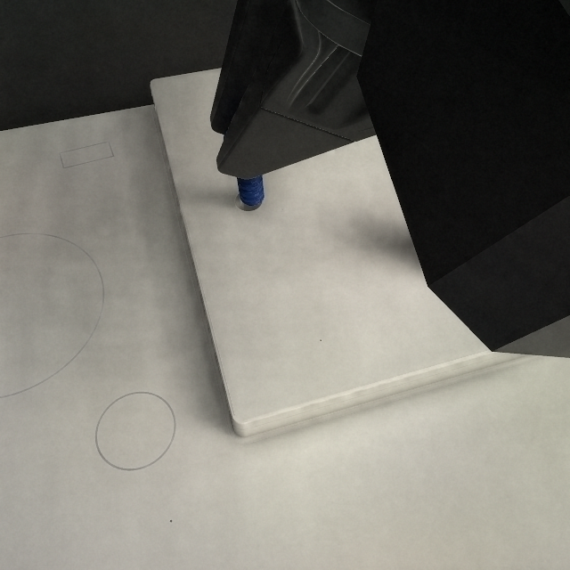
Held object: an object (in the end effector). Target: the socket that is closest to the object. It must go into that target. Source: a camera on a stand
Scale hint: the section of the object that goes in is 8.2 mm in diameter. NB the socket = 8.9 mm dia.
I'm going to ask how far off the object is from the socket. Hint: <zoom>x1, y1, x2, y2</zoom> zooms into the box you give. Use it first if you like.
<zoom>200, 140, 300, 240</zoom>
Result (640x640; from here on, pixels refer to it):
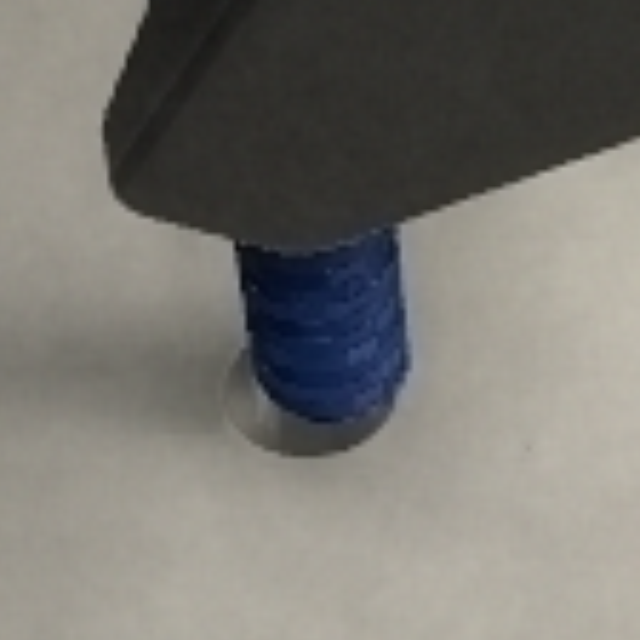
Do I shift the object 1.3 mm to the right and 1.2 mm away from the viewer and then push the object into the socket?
Not yet. That move goes the wrong way. Tilt the object's upper end 3° to the right and 5° away from the viewer, pivoting on its lower end. Move the object 1.3 mm to the left and 1.2 mm away from the viewer. Then slide it straight in.
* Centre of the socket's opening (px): [308, 390]
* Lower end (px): [332, 364]
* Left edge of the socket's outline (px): [223, 394]
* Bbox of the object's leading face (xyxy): [254, 301, 410, 429]
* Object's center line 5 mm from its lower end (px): [324, 305]
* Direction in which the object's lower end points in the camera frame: [0.02, 0.45, 0.89]
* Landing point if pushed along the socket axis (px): [334, 404]
